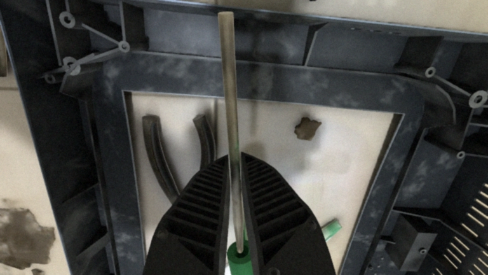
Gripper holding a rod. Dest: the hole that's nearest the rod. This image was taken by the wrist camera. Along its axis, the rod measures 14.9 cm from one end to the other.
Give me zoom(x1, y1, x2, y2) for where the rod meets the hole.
zoom(180, 175, 280, 275)
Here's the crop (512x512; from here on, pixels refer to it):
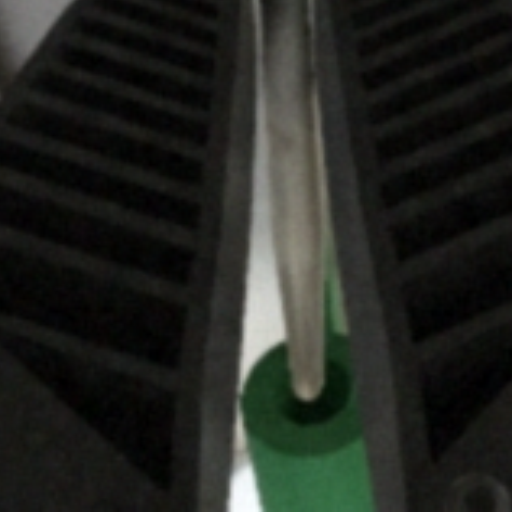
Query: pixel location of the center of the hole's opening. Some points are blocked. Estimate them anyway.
[313, 390]
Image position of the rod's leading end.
[307, 385]
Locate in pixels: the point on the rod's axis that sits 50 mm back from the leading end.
[294, 160]
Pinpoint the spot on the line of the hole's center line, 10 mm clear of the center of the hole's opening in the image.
[304, 339]
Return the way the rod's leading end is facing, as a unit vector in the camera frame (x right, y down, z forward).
[0.02, 0.80, 0.60]
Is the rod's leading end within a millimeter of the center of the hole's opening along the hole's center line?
no
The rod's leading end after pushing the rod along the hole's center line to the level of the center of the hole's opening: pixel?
[316, 432]
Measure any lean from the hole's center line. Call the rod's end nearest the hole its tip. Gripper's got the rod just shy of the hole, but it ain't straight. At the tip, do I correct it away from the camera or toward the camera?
Toward
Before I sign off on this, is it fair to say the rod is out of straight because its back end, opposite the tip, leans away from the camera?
No
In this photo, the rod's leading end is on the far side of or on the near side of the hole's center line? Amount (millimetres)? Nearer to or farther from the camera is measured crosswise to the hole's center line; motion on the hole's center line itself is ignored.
near side, 7 mm
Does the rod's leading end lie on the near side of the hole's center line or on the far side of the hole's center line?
near side
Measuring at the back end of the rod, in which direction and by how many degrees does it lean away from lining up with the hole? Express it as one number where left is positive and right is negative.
-3°
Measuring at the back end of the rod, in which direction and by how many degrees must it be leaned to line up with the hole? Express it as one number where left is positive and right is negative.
+3°
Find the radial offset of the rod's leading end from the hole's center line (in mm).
7 mm
